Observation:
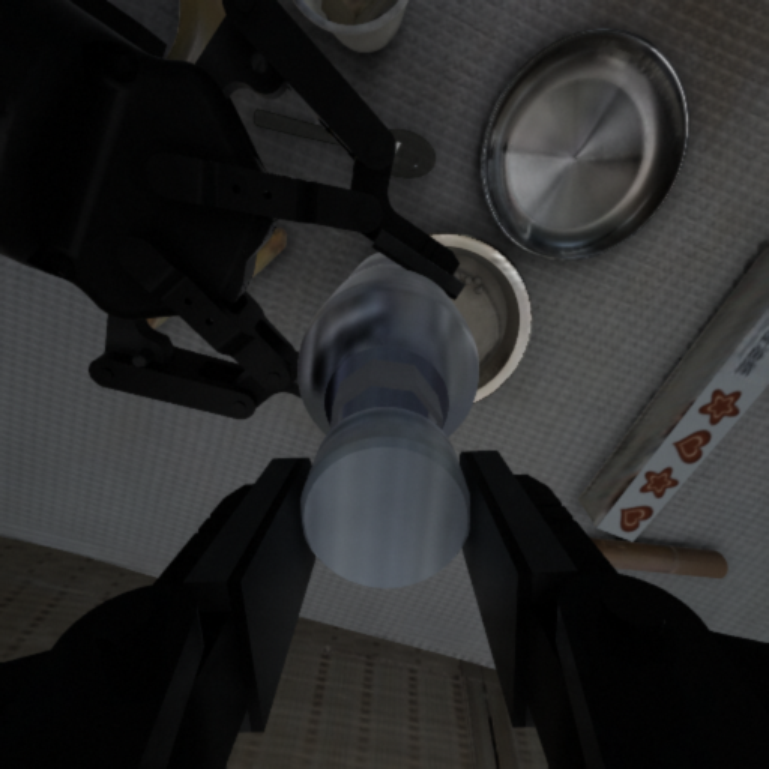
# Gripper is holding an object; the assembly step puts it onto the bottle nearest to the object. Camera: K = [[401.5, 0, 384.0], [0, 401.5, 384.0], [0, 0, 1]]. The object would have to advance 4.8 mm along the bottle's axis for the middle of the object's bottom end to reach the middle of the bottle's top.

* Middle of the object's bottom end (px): (386, 474)
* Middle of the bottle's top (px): (384, 432)
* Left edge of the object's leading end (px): (313, 471)
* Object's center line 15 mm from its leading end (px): (385, 516)
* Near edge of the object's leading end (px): (389, 406)
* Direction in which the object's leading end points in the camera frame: [0.01, -0.29, 0.96]
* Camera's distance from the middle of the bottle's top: 8.9 cm
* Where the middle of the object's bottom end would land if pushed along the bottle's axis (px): (386, 462)
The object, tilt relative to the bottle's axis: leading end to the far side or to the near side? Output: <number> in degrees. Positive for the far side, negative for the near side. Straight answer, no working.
+6
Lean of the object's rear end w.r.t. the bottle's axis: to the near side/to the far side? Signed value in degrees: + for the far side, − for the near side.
-6
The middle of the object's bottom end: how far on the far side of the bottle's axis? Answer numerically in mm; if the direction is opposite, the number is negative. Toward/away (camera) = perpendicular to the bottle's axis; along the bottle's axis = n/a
+8
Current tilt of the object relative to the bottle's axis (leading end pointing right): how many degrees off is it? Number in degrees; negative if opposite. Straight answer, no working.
-1
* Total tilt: 6°
